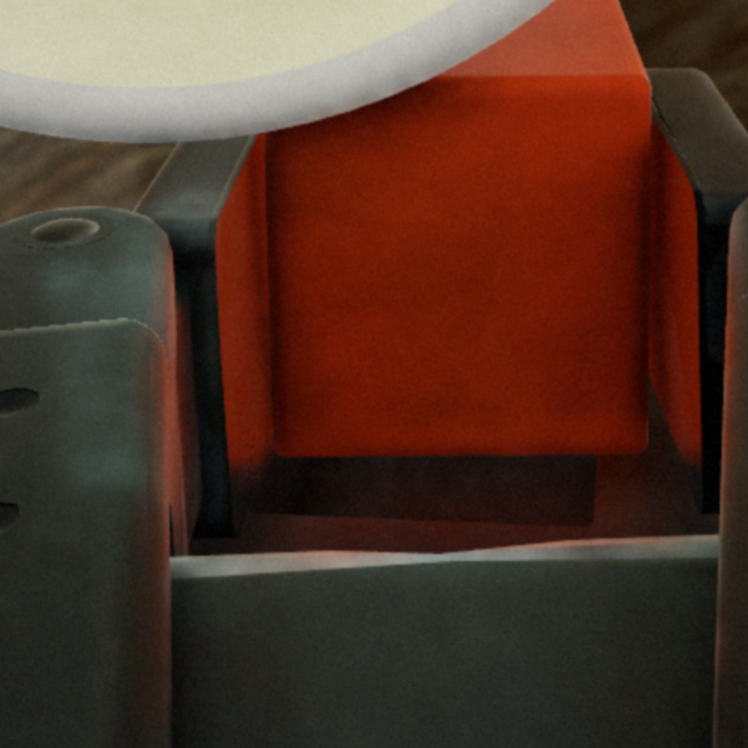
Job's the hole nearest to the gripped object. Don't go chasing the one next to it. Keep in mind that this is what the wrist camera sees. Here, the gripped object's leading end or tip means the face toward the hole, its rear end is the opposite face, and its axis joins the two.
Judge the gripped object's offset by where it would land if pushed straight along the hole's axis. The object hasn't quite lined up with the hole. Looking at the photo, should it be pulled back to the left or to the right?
It should be pulled back to the left.

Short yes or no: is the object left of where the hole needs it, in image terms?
No

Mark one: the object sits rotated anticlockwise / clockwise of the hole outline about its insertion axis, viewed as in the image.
anticlockwise

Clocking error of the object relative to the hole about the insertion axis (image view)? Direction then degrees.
CCW 5.3 deg

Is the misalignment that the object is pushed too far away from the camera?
Yes

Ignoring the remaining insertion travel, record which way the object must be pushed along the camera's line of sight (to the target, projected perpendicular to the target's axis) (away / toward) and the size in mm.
Toward, 2.1 mm

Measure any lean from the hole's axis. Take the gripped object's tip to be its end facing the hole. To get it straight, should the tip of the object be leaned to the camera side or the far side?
Lean it 4.6° to the camera side.
